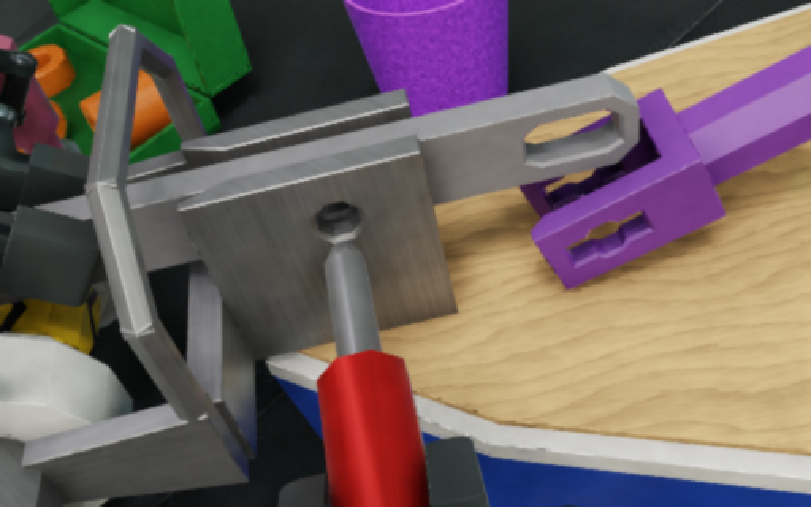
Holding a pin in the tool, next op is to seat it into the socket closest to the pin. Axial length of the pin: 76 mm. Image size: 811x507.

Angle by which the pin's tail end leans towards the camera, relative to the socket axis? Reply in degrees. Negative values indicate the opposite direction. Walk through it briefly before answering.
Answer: Leading end at (342, 247)
50 mm back along its center line: (376, 458)
If it were straight, that would be at (368, 458)
The difference has a component of 1.6 px away from the camera
At about 3.22 px/mm, that's 1.6 / 3.22 = 0.5 mm
Its tail end leans asin(0.5 / 50) = 1° that way, so its leading end points towards the camera
Answer: -1
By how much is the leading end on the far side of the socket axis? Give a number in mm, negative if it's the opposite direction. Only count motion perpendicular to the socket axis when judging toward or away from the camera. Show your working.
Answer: Leading end at (342, 247), socket at (338, 222)
Gap along the axis ≈ 5.9 mm
Pushed straight in, it lands at (340, 228)
Its miss has a component of 6.0 px away from the camera
Scale that way ≈ 3.47 px/mm
Offset = 6.0 / 3.47 = 1.7 mm
Answer: +1.7
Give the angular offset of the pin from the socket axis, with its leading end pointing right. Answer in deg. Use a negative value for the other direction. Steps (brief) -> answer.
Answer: Leading end at (342, 247)
50 mm back along its center line: (376, 458)
If it were straight, that would be at (368, 458)
The difference has a component of 8.7 px right
At about 5.98 px/mm, that's 8.7 / 5.98 = 1.5 mm
Its tail end leans asin(1.5 / 50) = 2° that way, so its leading end points left
Answer: -2
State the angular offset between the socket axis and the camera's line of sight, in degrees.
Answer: 44°
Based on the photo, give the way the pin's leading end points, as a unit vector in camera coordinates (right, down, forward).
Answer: [-0.16, -0.71, 0.68]
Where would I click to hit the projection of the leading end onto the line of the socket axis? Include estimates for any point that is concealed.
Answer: (341, 241)
